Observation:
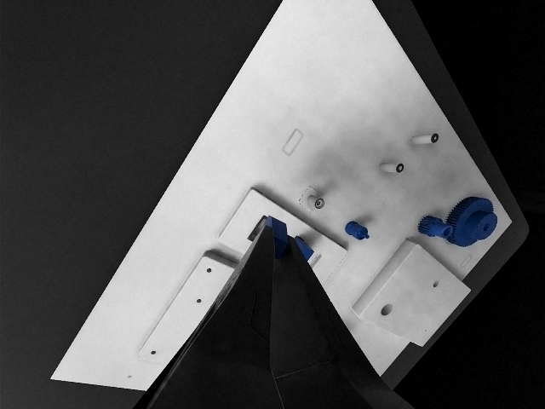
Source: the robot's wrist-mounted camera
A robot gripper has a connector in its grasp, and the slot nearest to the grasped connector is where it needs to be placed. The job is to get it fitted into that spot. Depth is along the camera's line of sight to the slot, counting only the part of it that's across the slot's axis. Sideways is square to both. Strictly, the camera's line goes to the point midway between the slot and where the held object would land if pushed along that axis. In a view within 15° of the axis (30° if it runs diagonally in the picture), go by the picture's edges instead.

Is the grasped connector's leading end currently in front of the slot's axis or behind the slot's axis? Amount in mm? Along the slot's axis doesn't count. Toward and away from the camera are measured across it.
In front, 13 mm
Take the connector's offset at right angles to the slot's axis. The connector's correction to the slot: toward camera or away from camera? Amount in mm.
Away from camera, 13 mm.
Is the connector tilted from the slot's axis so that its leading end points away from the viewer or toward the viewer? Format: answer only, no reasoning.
Away
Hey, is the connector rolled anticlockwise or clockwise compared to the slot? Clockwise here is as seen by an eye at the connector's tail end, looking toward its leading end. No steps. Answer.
Anticlockwise
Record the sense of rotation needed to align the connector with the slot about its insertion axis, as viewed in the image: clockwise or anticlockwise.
clockwise
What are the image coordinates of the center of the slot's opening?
[261, 229]
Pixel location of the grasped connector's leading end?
[266, 229]
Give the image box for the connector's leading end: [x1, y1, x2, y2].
[255, 214, 278, 244]
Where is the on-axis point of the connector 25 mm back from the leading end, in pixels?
[275, 247]
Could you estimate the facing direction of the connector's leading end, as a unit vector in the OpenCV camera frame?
[-0.21, -0.19, 0.96]
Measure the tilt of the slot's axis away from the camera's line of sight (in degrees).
26°
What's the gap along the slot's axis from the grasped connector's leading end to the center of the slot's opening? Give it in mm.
30 mm
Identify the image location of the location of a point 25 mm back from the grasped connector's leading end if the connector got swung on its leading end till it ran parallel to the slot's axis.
[276, 250]
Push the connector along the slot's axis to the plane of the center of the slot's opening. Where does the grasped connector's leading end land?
[258, 214]
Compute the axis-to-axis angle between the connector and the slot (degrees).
4°
